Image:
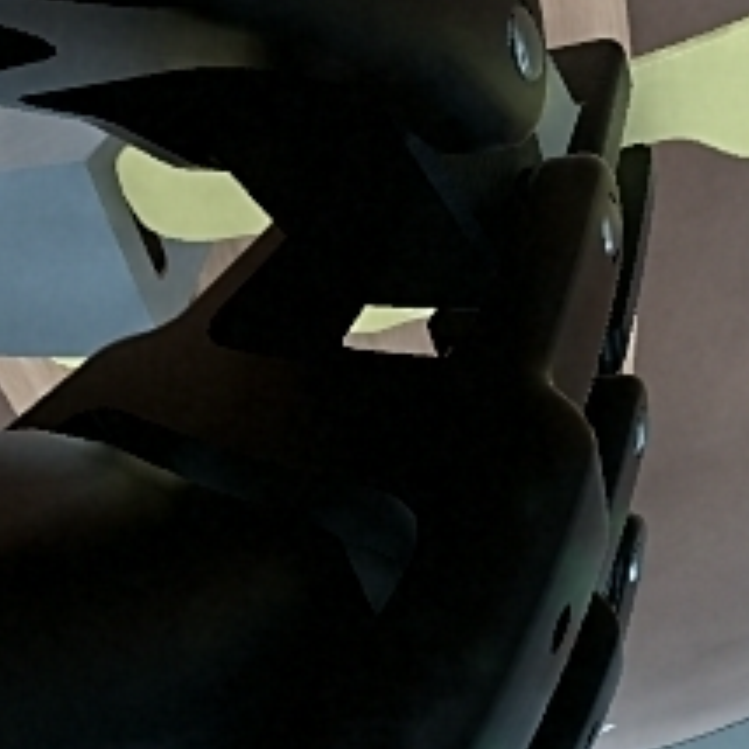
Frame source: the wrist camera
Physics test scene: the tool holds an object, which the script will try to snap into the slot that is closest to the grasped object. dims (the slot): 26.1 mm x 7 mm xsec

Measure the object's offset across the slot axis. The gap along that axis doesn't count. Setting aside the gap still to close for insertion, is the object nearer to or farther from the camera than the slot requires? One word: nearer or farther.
nearer
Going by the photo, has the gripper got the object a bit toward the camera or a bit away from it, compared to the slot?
A bit toward the camera, 8.3 mm.
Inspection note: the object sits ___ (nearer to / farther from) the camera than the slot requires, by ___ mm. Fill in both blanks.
Nearer to, 8.3 mm
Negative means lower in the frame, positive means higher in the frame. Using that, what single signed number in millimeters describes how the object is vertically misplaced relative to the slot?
+4.8 mm
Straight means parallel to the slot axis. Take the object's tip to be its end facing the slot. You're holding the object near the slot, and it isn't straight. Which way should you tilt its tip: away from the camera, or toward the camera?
toward
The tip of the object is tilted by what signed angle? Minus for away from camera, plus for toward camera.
-16°
